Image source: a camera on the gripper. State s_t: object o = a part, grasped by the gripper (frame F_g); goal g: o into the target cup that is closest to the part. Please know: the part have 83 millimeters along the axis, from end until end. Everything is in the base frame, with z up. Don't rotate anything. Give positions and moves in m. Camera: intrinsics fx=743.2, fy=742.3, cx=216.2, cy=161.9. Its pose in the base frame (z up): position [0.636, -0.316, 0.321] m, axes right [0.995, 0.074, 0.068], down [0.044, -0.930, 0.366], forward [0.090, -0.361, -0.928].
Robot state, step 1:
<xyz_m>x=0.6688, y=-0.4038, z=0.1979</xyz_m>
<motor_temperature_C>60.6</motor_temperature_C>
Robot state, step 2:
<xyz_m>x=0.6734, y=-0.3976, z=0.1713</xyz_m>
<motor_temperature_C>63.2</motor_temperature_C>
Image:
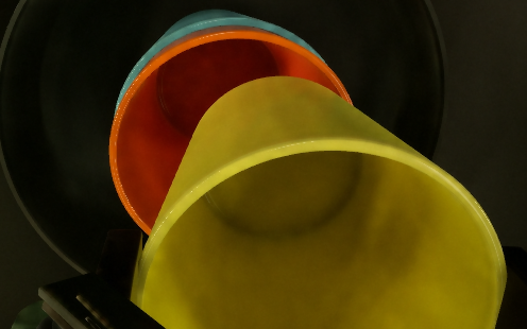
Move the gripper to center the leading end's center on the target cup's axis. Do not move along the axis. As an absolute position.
x=0.6607, y=-0.3973, z=0.1713
